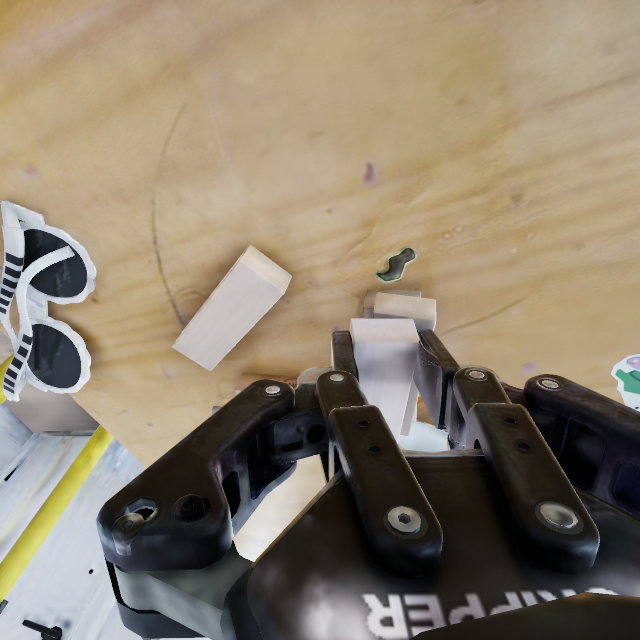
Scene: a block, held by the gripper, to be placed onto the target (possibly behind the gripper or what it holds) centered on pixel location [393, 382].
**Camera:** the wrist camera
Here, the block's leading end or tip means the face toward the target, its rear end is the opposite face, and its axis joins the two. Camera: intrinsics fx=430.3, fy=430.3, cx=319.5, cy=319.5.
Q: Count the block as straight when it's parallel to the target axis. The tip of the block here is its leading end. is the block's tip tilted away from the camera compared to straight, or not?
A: yes

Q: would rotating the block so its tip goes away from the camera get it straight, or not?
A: no

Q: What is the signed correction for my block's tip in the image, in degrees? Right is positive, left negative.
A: 13°

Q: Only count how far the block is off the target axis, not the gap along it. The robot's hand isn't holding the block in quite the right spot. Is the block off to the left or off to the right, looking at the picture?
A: It's off to the left.

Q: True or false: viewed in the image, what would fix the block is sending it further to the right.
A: True

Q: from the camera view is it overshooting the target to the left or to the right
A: to the left
